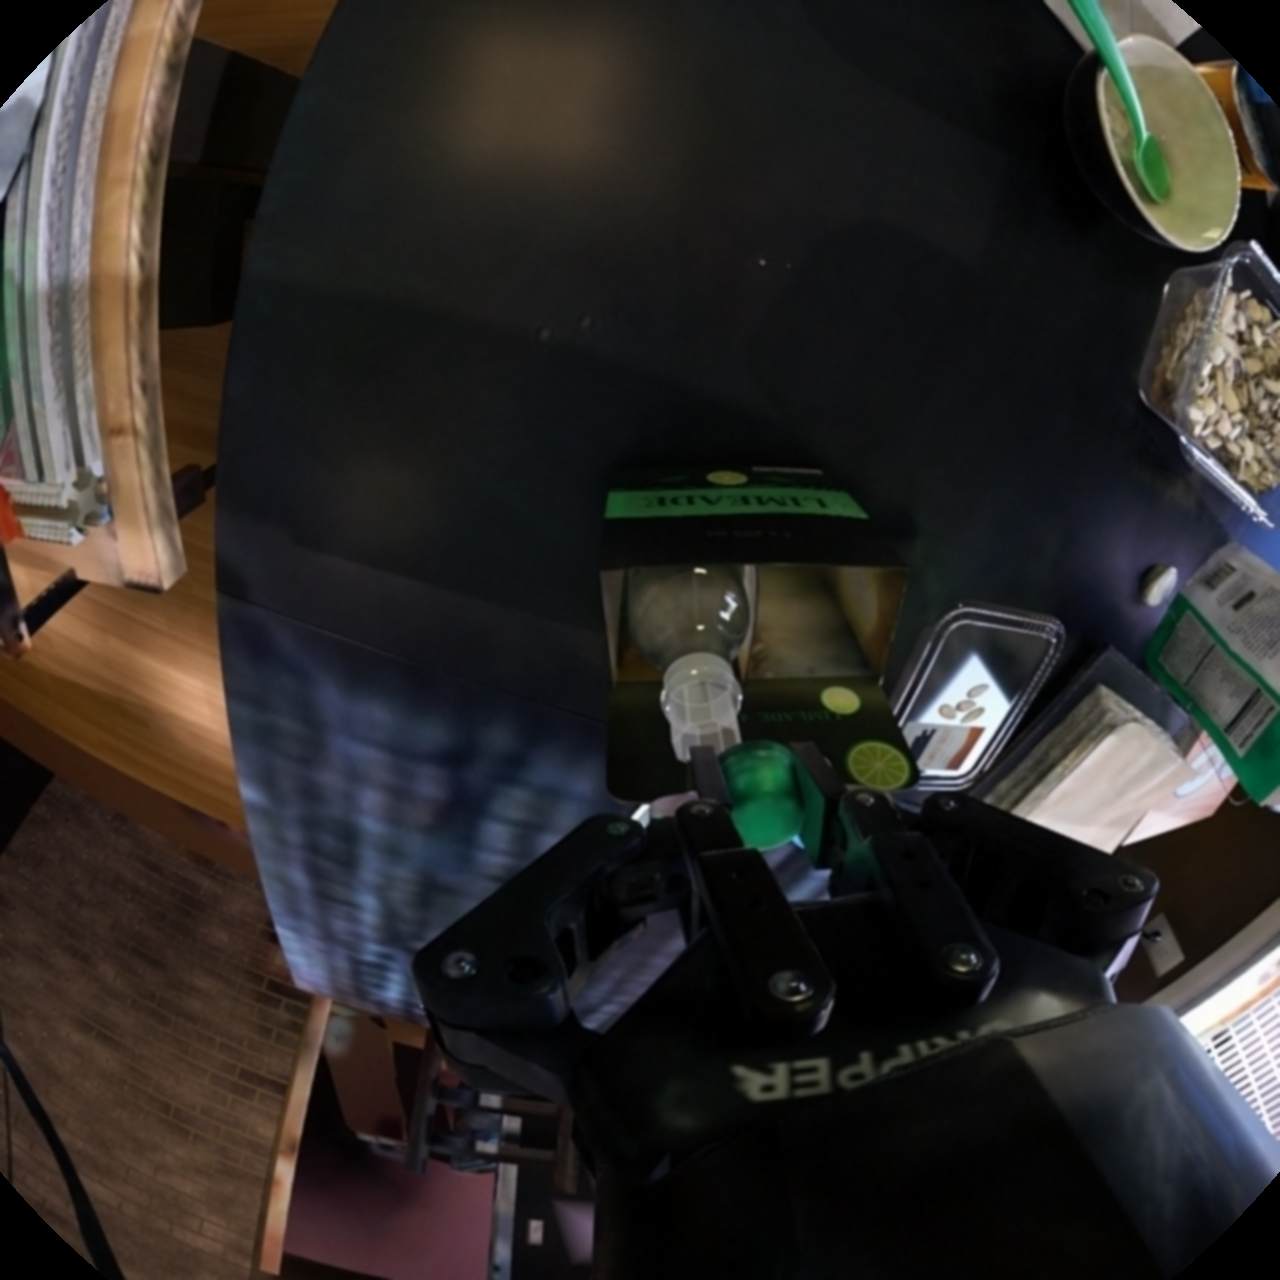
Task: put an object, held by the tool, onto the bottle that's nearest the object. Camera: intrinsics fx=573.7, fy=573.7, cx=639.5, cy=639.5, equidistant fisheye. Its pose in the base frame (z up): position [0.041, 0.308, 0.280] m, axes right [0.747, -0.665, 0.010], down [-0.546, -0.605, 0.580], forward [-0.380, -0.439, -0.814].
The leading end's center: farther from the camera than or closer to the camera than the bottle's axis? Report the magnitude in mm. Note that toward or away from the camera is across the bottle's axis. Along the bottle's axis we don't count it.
farther, 6.4 mm
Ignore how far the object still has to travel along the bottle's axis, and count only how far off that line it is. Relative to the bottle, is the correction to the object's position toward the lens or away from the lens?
Toward the lens
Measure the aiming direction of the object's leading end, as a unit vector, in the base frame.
[0.00, -0.01, -1.00]
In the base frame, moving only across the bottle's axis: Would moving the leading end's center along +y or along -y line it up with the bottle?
+y
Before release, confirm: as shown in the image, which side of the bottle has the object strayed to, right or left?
Right
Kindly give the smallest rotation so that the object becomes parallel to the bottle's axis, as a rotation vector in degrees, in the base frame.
[1, 0, 0]
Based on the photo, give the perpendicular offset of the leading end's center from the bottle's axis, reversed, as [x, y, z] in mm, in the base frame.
[-6.9, 11.2, 0.0]
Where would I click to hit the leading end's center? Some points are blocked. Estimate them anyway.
(751, 770)
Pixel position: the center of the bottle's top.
(707, 744)
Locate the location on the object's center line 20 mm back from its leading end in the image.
(761, 824)
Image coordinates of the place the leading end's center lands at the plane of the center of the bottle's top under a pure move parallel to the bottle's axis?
(748, 751)
